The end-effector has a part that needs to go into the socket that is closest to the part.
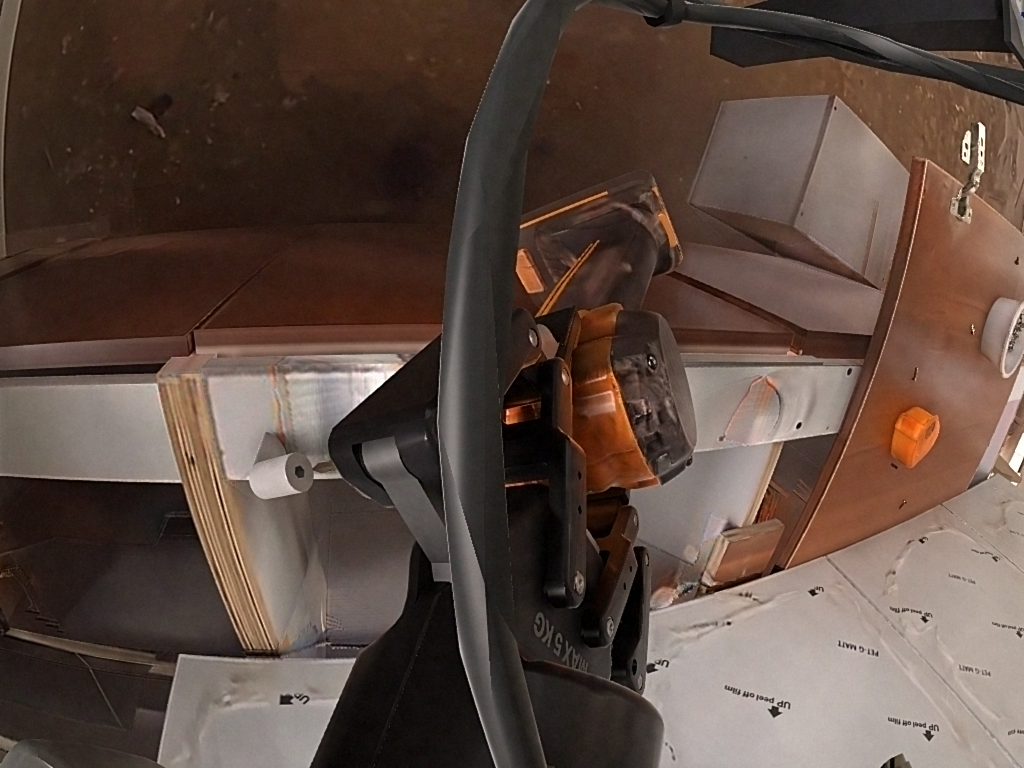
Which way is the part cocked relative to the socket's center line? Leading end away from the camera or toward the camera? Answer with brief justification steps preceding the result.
Leading end at (313, 469)
50 mm back along its center line: (375, 455)
If it were straight, that would be at (382, 452)
The difference has a component of 7.0 px toward the camera
At about 1.21 px/mm, that's 7.0 / 1.21 = 5.8 mm
Its tail end leans asin(5.8 / 50) = 7° that way, so its leading end points away from the camera
=> away

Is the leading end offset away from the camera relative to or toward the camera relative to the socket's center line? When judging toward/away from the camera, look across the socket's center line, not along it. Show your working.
Leading end at (313, 469), socket at (299, 472)
Gap along the axis ≈ 3.0 mm
Pushed straight in, it lands at (309, 470)
Its miss has a component of 10.2 px away from the camera
Scale that way ≈ 1.27 px/mm
Offset = 10.2 / 1.27 = 8.0 mm
=> away

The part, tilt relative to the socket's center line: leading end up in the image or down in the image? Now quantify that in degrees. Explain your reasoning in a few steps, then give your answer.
Leading end at (313, 469)
50 mm back along its center line: (375, 455)
If it were straight, that would be at (382, 452)
The difference has a component of 1.0 px down in the image
At about 2.04 px/mm, that's 1.0 / 2.04 = 0.5 mm
Its tail end leans asin(0.5 / 50) = 1° that way, so its leading end points up in the image
=> 1° up

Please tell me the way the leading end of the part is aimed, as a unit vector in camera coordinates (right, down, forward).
[-0.86, 0.25, 0.44]

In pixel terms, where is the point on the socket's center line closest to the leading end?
(303, 471)
